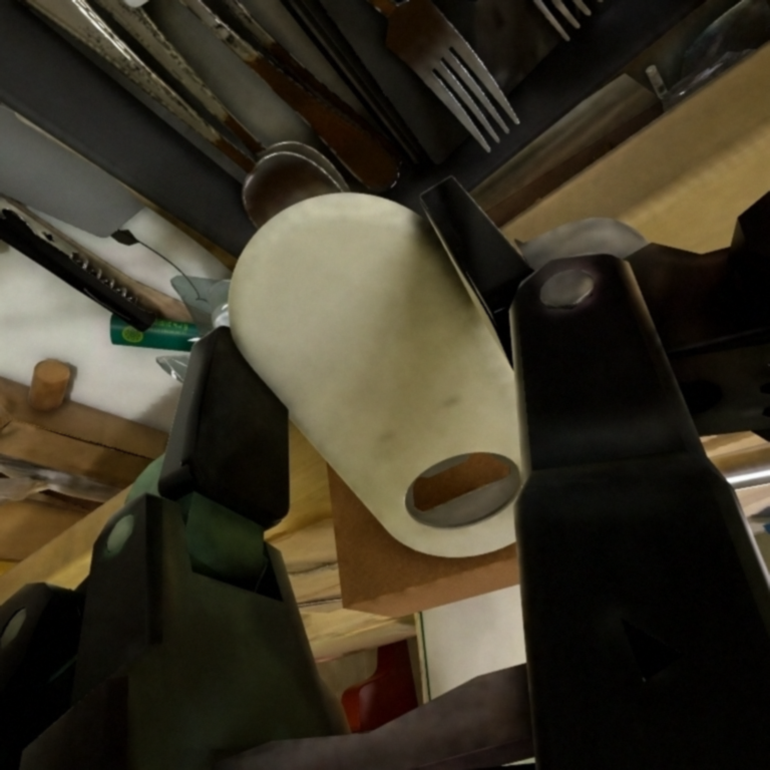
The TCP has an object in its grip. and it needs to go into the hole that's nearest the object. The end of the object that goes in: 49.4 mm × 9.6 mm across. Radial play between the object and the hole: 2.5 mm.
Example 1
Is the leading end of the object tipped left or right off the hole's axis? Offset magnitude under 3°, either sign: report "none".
right
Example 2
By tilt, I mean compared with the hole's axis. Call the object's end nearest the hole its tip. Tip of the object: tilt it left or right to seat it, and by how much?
Left by 10°
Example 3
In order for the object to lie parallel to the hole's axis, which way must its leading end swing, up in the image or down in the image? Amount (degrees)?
23° up
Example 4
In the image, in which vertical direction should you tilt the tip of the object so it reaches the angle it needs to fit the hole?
Up
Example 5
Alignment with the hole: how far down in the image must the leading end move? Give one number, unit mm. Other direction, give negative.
-11
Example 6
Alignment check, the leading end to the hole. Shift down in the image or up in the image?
up
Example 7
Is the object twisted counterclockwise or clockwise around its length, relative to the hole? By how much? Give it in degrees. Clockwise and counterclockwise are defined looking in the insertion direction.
3° counterclockwise
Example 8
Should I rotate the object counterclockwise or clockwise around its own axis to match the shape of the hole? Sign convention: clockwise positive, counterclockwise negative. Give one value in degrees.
+3
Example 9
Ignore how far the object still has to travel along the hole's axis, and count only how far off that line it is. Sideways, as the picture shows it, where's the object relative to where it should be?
Too far right
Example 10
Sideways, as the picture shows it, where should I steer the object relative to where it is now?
Further left
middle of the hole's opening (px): x=482, y=508
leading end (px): x=499, y=540
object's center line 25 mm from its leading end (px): x=463, y=486
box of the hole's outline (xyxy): [404, 466, 571, 550]
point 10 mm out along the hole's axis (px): x=475, y=499
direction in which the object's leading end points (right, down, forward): [0.51, 0.74, 0.44]
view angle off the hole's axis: 19°
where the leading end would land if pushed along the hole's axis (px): x=502, y=543
